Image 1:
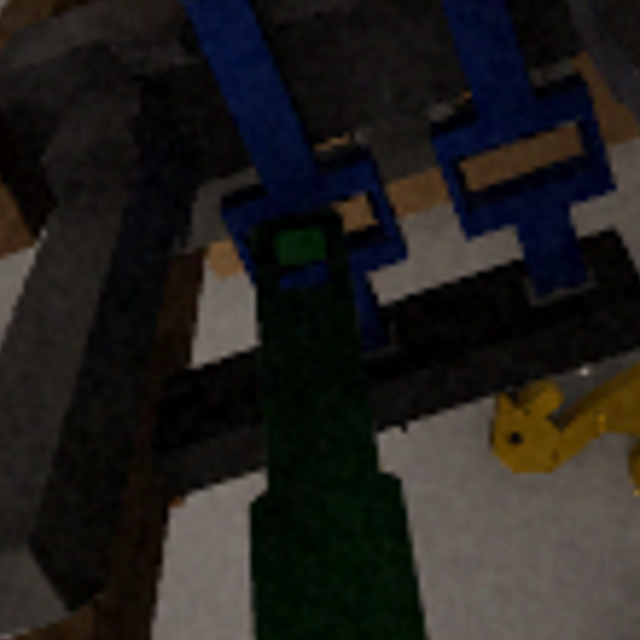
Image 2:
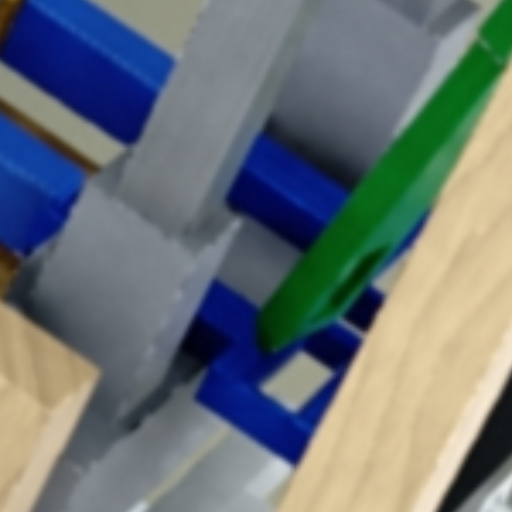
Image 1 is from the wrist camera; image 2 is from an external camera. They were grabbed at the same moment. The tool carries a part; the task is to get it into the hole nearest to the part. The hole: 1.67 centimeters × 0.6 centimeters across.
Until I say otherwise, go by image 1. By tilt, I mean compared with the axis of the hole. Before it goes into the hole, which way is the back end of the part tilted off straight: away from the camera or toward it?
The back end is tilted 9° away from the camera.

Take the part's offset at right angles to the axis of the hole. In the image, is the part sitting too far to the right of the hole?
No

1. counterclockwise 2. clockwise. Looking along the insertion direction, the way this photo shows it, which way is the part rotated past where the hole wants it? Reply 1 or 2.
2

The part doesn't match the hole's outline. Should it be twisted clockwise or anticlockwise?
anticlockwise

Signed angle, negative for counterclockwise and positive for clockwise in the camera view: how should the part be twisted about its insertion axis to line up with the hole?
-11°

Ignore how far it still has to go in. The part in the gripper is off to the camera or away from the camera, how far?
To the camera, 3.3 mm.

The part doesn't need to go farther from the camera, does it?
Yes, it does.

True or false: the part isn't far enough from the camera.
True

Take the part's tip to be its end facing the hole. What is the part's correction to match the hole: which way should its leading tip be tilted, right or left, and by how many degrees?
Right, 3 degrees

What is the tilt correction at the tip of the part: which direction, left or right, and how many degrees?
Right, 3°
